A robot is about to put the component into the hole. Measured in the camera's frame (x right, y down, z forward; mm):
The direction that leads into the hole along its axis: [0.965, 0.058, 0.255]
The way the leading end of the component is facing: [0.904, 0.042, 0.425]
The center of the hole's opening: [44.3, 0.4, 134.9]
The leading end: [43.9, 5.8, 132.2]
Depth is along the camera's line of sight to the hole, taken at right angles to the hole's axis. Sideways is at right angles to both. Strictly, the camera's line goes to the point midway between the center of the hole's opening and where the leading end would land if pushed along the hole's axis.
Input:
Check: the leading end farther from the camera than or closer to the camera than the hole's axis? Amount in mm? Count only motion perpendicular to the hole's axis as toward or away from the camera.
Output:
closer, 3 mm
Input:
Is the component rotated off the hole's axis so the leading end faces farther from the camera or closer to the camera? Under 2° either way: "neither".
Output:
farther
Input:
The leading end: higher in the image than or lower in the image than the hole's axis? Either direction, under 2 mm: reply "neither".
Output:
lower
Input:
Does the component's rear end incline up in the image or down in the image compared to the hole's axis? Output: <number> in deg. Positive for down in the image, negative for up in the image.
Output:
1
